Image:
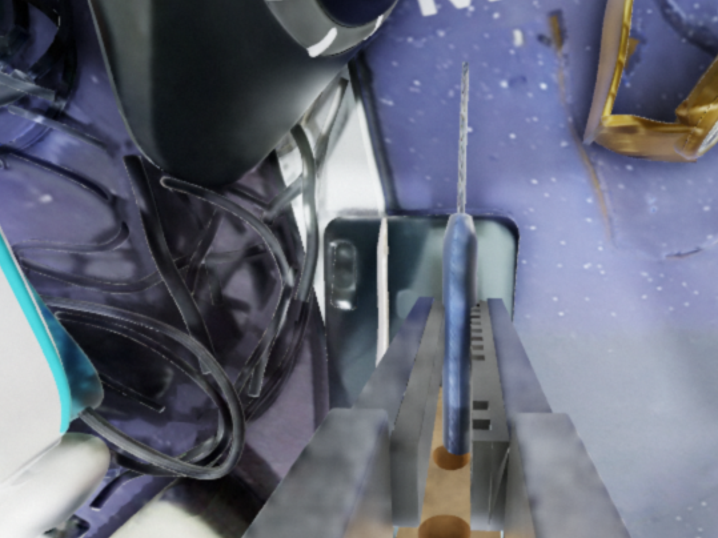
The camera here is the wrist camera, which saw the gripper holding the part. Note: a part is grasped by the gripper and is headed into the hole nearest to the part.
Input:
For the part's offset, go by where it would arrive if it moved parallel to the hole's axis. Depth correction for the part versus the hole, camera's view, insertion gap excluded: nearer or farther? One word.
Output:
farther

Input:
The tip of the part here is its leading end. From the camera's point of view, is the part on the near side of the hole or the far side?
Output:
The near side.

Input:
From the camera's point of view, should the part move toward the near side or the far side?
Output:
Toward the far side.

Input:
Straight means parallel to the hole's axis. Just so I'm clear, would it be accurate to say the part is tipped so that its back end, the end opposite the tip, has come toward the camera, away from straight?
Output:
Yes

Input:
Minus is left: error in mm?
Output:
1.8 mm
